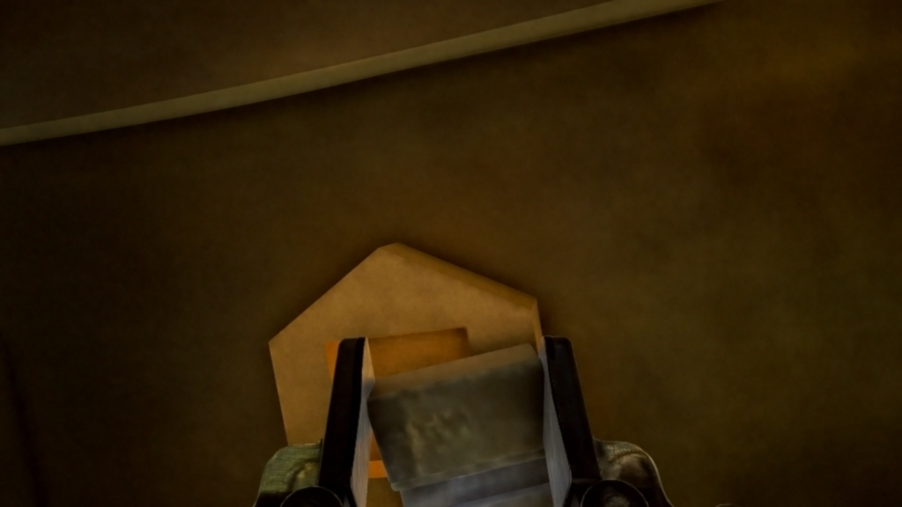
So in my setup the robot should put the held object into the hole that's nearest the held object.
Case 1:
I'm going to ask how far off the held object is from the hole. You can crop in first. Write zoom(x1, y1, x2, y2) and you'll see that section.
zoom(230, 27, 710, 507)
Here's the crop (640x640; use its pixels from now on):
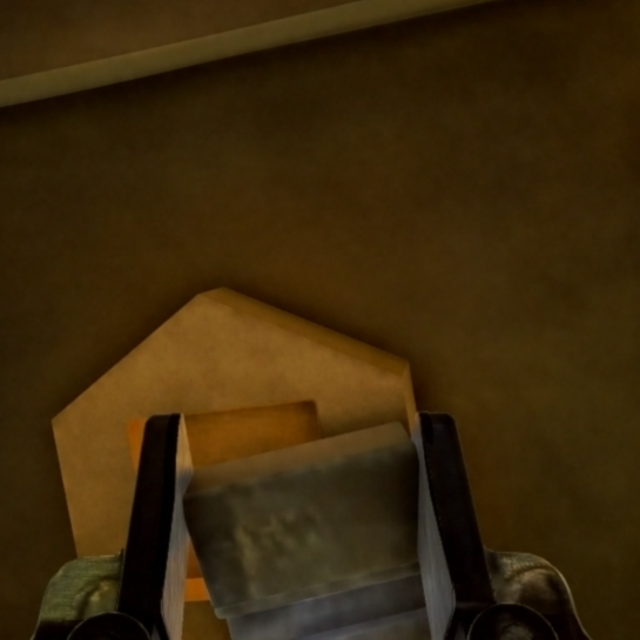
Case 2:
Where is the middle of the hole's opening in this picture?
(234, 504)
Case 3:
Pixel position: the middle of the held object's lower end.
(319, 543)
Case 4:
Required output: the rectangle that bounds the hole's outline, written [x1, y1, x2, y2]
[125, 398, 347, 603]
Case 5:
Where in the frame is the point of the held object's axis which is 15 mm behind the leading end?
(323, 575)
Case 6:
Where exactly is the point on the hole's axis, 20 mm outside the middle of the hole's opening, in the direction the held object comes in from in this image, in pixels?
(204, 541)
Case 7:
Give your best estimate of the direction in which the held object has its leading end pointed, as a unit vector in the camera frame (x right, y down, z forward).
[-0.01, -0.07, 1.00]
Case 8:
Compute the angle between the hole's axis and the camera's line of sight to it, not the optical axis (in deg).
27 deg
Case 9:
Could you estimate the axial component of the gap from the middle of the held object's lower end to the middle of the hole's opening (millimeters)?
10.4 mm
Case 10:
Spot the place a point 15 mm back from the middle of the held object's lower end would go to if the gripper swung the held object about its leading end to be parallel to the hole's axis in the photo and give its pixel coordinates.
(304, 577)
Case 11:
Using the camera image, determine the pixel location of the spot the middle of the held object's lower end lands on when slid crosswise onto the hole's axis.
(219, 522)
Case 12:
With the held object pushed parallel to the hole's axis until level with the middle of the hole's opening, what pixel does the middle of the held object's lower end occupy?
(328, 523)
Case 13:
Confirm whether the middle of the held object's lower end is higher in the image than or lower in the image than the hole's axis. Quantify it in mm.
lower, 2.5 mm
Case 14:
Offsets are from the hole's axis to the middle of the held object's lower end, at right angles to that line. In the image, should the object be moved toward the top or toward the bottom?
Top
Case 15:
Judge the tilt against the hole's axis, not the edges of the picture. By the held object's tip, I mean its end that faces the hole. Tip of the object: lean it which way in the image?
Right
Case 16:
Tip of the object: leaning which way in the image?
Left
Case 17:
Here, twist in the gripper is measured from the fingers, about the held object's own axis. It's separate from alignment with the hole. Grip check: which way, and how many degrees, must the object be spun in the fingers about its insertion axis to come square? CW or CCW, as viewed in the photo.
CW 13°
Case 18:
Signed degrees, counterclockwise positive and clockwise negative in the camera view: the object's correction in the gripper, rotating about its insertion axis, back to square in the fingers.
-13°
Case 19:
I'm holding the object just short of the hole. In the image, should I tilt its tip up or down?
Up
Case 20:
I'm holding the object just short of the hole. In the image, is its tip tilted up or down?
Down
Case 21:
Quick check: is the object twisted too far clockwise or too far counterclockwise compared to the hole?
counterclockwise
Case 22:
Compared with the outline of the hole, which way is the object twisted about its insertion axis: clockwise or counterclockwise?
It's twisted counterclockwise.
